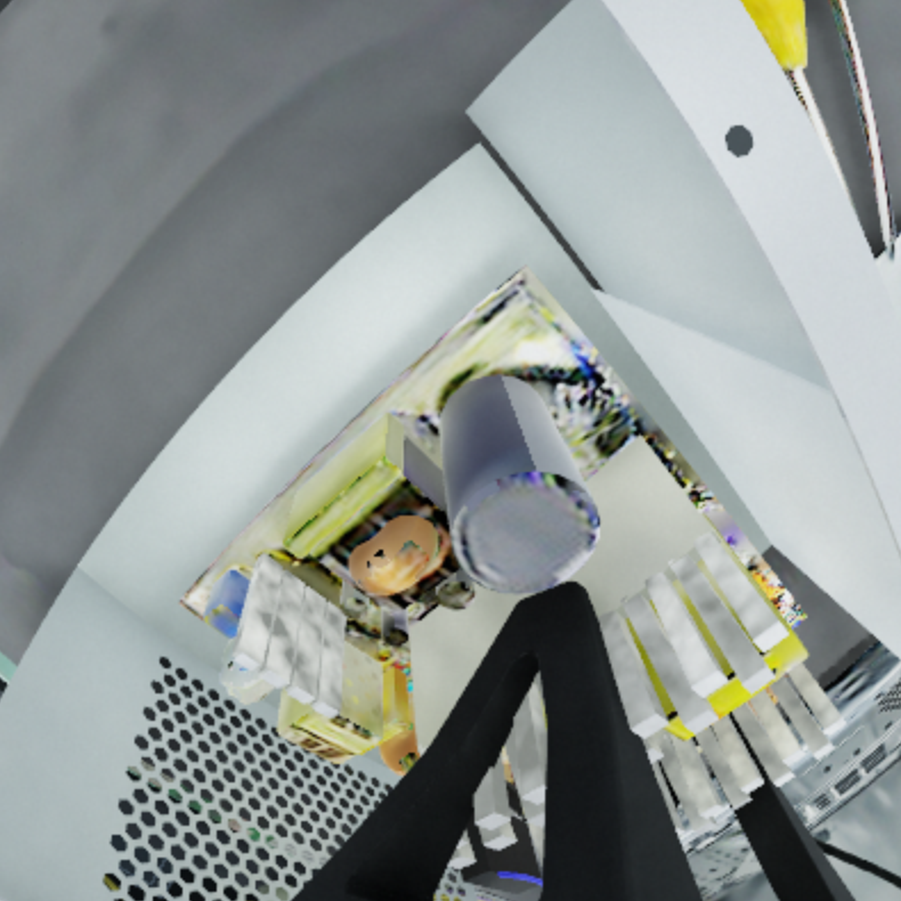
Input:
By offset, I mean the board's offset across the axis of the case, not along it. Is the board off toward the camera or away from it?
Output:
away
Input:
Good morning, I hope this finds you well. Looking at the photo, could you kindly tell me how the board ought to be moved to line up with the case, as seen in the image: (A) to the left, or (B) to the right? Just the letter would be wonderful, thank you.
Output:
A
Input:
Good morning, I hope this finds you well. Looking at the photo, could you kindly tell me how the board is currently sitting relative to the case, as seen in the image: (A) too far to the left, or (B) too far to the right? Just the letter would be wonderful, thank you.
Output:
B
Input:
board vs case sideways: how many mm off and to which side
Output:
15.7 mm, right
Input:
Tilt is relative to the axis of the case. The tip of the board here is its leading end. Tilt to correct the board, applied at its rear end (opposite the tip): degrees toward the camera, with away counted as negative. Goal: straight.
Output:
4°
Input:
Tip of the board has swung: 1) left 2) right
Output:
2
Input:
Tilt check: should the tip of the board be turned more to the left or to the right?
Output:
left
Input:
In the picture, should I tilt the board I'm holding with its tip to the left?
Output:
Yes
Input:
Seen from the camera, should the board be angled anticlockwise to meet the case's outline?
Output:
No
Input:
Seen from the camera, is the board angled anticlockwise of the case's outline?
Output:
Yes
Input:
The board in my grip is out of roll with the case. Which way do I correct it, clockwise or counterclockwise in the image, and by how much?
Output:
Clockwise, by 2°.
